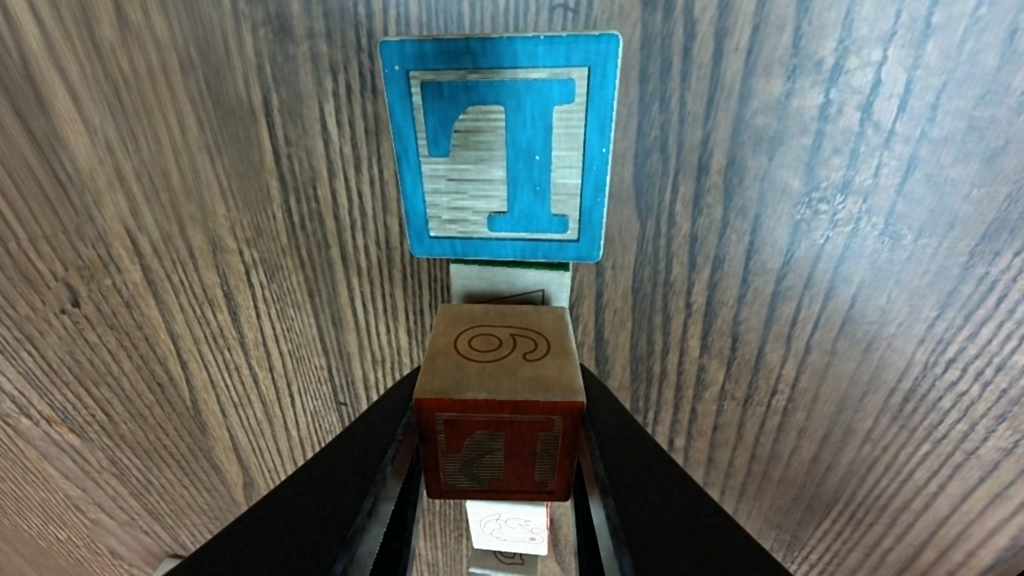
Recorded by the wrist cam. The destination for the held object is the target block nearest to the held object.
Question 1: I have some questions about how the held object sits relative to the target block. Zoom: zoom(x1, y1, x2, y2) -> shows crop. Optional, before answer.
zoom(300, 190, 660, 550)
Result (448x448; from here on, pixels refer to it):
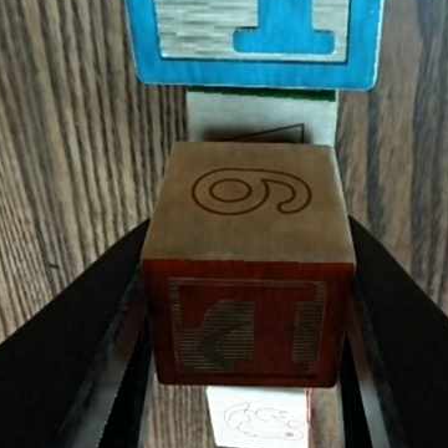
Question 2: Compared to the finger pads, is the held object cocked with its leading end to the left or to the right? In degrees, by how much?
right, 1 degree
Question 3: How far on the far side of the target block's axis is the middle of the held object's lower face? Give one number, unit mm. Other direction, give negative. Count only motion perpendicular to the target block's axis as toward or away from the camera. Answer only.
5.4
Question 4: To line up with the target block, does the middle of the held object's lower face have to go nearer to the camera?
yes
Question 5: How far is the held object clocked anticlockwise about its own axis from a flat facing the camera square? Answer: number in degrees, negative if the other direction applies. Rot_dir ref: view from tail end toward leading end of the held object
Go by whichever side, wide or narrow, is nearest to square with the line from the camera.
1
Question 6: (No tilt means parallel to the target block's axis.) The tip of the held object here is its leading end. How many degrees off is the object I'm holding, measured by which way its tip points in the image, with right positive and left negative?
-7°
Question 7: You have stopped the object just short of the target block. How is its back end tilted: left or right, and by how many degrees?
Right, 7°
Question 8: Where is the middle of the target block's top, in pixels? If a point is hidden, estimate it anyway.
(259, 160)
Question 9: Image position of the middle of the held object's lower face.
(252, 202)
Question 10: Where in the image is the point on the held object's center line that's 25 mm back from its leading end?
(248, 305)
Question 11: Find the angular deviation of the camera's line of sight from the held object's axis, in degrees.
40 degrees
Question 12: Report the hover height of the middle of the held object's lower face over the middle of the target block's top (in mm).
7.0 mm
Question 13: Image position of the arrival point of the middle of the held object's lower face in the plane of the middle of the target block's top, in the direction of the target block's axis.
(257, 181)
